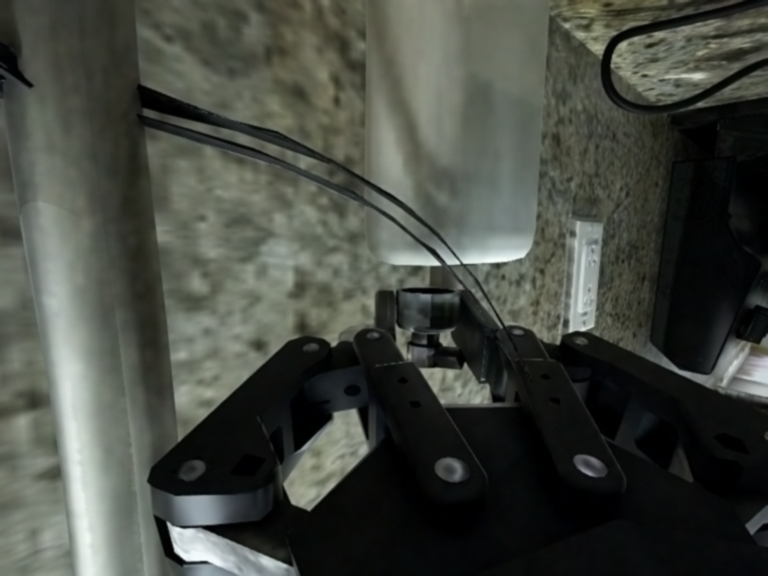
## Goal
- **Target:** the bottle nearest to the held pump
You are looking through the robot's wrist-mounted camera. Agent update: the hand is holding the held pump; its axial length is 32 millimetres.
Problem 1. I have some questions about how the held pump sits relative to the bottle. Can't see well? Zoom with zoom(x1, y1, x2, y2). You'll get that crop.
zoom(330, 220, 510, 400)
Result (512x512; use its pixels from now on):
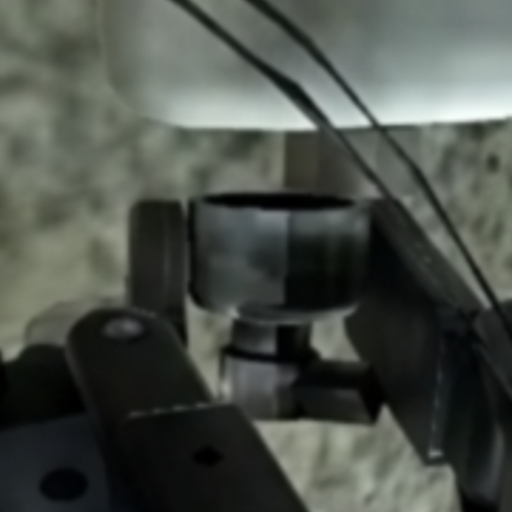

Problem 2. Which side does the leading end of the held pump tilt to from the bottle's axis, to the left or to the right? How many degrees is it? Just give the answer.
Right, 0.9°

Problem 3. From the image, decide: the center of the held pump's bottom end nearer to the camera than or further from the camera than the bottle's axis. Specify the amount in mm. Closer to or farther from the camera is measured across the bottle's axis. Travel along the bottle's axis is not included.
Can't tell exactly from this view: somewhere between 11.0 mm nearer and 2.0 mm further. A closer look or another angle would help.

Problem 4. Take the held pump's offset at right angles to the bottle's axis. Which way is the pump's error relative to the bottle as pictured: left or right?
Left

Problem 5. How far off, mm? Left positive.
10.2 mm

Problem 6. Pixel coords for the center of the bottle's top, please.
(352, 188)

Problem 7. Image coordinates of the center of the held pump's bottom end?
(278, 197)

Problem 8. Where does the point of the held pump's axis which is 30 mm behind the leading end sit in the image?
(266, 405)

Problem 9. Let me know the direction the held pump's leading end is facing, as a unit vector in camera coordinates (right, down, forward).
[0.04, -0.99, -0.13]

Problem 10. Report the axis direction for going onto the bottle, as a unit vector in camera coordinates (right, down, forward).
[0.02, -0.99, -0.13]

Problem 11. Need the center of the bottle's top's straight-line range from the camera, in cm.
16.4 cm

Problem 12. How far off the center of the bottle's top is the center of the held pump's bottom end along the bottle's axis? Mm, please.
1.3 mm

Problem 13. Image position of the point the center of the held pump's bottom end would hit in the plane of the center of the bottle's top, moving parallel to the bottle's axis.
(278, 187)

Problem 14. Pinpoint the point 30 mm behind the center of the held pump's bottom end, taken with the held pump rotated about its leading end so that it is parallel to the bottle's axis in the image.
(270, 405)

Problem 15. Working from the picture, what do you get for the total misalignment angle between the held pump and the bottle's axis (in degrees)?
0.9°
